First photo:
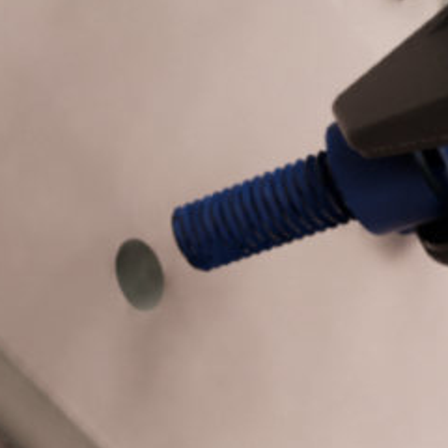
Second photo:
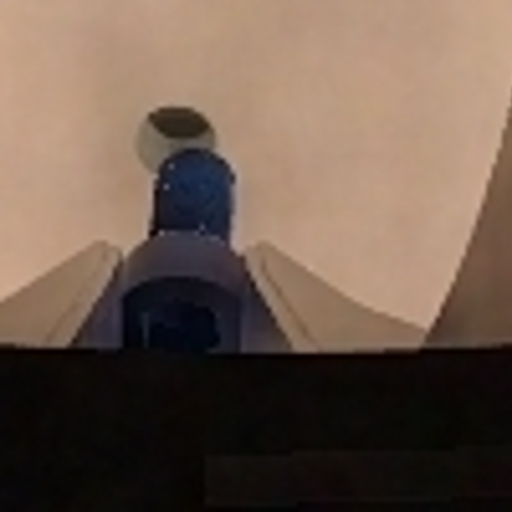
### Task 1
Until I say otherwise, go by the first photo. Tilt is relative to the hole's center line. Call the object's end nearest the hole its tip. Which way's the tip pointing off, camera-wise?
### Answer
Toward the camera.
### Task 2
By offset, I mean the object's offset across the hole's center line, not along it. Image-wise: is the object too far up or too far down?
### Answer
Too far up
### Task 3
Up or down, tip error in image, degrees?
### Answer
Down 5°
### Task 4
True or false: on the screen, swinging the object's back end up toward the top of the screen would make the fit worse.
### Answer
True
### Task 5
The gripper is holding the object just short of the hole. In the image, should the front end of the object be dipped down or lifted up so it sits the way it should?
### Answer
up
